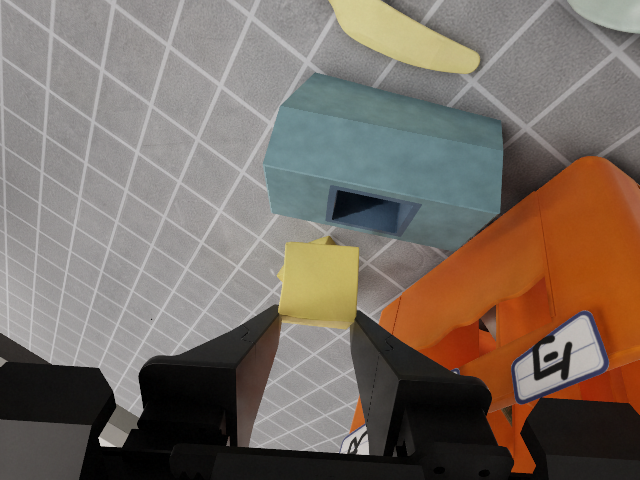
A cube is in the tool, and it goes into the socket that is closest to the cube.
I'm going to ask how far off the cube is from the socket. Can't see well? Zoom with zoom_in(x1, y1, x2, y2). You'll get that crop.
zoom_in(250, 130, 500, 380)
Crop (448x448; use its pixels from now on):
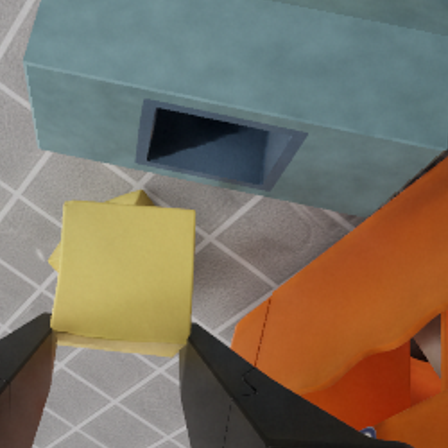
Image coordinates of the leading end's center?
(125, 223)
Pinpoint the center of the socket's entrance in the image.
(213, 149)
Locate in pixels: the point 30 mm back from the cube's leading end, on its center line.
(119, 329)
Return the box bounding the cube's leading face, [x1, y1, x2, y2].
[63, 198, 197, 245]
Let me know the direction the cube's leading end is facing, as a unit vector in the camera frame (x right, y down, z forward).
[0.06, -0.94, 0.35]
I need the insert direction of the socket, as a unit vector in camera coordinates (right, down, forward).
[0.20, -0.92, 0.34]
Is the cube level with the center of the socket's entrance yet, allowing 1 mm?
no
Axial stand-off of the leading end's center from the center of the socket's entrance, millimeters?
24.2 mm
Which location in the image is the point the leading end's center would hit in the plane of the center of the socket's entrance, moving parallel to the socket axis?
(142, 147)
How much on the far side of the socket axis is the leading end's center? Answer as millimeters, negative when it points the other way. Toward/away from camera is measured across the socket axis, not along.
8.0
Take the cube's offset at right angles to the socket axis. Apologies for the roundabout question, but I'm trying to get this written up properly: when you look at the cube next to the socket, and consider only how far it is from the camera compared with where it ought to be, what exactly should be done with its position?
Move it closer to the camera
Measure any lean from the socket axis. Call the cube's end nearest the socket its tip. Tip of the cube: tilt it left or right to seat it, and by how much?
Right by 8°
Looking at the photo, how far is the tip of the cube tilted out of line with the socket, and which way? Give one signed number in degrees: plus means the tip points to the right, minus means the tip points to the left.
-8°
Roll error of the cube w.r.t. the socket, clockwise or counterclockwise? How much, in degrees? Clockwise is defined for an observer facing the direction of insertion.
clockwise, 2 degrees
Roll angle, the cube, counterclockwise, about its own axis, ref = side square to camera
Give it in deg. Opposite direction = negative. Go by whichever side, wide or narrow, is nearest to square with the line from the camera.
-3
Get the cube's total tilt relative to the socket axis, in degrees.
8 degrees
